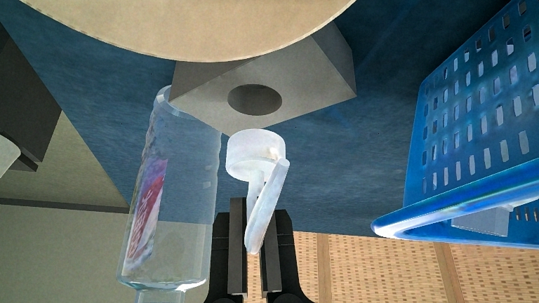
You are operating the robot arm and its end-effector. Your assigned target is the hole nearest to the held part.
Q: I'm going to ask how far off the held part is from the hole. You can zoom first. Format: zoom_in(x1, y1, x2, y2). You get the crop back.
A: zoom_in(140, 30, 410, 300)
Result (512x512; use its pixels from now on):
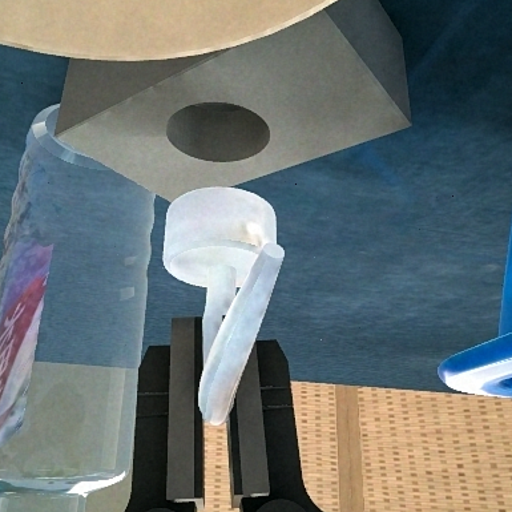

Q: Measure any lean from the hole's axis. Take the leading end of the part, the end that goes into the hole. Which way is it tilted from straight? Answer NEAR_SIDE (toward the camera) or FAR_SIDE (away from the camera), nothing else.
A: FAR_SIDE

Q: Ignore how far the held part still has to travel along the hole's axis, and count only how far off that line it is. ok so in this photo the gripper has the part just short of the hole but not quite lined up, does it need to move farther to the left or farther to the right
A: farther to the left

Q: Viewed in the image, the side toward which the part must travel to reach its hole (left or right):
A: Left

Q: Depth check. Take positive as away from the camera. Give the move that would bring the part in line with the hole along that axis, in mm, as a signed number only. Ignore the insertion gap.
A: +3

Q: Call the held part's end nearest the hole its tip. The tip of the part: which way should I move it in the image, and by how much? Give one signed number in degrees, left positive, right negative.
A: -1.5°

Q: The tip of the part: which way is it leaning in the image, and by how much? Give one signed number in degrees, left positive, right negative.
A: 1.5°

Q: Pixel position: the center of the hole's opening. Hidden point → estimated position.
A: (218, 134)

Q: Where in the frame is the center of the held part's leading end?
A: (221, 213)

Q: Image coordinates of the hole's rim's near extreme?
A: (219, 102)

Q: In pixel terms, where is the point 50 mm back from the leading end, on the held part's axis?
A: (217, 392)

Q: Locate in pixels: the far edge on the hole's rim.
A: (216, 162)

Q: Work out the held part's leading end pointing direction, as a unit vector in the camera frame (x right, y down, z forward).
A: [0.00, -0.88, 0.48]

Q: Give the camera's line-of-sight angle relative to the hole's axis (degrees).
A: 55.9 deg

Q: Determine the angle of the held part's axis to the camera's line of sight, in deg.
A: 59.6 deg

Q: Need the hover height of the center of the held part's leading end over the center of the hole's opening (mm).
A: 28 mm

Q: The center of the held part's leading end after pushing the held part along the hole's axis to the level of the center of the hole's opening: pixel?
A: (225, 130)

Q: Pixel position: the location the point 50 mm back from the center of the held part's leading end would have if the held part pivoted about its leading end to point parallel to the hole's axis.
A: (211, 395)
